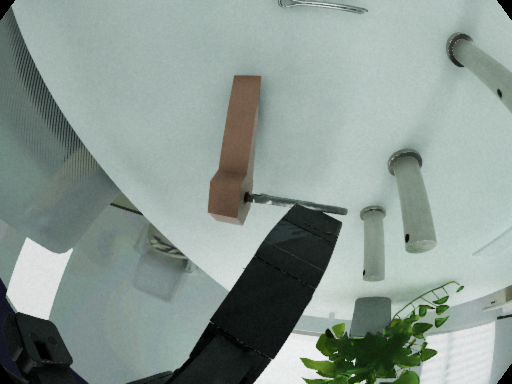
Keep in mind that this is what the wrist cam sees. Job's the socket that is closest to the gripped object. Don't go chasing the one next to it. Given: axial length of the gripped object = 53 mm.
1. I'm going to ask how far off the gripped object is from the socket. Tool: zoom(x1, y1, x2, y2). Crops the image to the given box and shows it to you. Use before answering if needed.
zoom(210, 170, 310, 270)
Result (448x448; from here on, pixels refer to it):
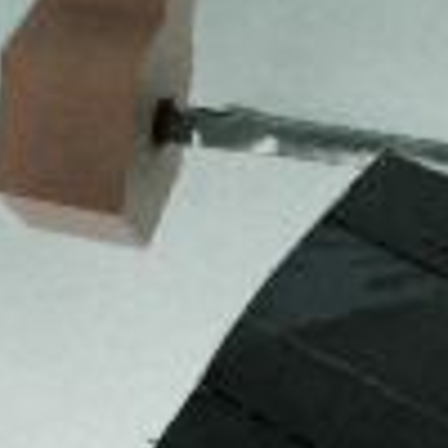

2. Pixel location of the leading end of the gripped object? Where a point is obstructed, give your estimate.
(165, 121)

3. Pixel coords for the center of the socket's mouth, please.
(162, 124)

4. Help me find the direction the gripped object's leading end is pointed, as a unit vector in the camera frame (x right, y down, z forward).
[-0.97, -0.14, 0.18]

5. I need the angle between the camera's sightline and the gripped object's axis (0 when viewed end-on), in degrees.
77 deg

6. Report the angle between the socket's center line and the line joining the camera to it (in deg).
77 deg

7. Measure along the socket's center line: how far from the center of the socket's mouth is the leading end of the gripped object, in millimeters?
1.1 mm

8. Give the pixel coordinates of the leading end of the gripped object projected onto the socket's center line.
(171, 125)

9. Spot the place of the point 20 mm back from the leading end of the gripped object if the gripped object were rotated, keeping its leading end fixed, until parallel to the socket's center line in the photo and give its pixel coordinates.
(333, 148)

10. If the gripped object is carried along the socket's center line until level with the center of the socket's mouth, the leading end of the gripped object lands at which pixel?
(156, 120)

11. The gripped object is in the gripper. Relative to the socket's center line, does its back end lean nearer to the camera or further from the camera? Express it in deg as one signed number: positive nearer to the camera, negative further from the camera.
-1

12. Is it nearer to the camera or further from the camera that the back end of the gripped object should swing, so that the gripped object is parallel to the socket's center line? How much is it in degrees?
nearer, 1 deg

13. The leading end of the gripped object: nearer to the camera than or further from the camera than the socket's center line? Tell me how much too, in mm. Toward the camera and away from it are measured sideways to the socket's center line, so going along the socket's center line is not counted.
Can't tell exactly from this view: somewhere between 10.0 mm nearer and 1.0 mm further. I'd look again from closer, or from another side.

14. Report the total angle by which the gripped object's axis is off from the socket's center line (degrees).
1 deg
